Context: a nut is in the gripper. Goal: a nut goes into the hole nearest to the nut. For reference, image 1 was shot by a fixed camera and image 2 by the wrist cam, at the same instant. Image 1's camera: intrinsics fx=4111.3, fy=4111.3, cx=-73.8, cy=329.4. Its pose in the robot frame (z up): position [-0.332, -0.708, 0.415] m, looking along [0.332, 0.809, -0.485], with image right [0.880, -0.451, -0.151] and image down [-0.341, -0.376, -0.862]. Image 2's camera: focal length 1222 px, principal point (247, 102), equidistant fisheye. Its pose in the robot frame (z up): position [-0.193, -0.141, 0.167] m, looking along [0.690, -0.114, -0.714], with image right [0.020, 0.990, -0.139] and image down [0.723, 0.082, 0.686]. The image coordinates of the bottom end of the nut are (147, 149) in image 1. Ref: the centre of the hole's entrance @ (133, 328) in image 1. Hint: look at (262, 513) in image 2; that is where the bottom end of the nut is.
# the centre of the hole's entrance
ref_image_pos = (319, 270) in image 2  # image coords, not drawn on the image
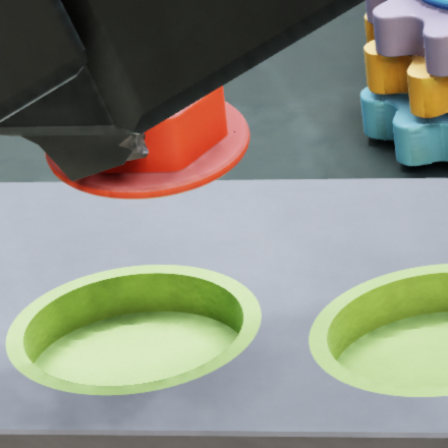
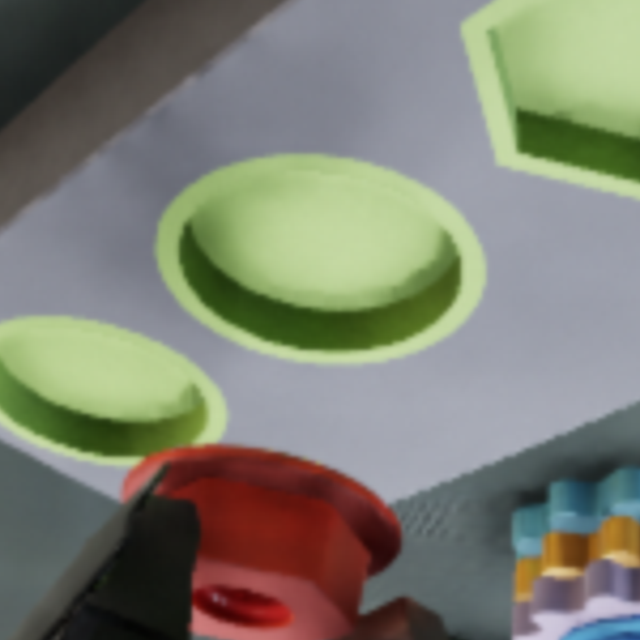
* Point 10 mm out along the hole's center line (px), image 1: (125, 278)
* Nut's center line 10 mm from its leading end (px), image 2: (245, 586)
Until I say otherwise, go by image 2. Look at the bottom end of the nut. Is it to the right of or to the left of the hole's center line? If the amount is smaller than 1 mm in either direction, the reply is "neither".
Left
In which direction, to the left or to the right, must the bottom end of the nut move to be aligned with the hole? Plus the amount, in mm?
Right, 2.8 mm
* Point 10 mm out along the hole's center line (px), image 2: (311, 330)
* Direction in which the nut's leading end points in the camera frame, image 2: [0.20, -0.68, 0.70]
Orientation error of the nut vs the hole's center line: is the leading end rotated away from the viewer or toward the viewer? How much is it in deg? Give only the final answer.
Toward, 1°
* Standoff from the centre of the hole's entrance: 34.1 mm
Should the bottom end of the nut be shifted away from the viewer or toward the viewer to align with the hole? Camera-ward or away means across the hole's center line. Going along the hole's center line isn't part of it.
Toward
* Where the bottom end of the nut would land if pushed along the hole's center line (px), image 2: (294, 295)
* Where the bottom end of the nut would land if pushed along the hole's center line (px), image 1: (172, 323)
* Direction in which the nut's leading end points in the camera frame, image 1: [0.12, 0.84, 0.53]
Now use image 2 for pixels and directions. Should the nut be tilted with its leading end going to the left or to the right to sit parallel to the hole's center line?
Left
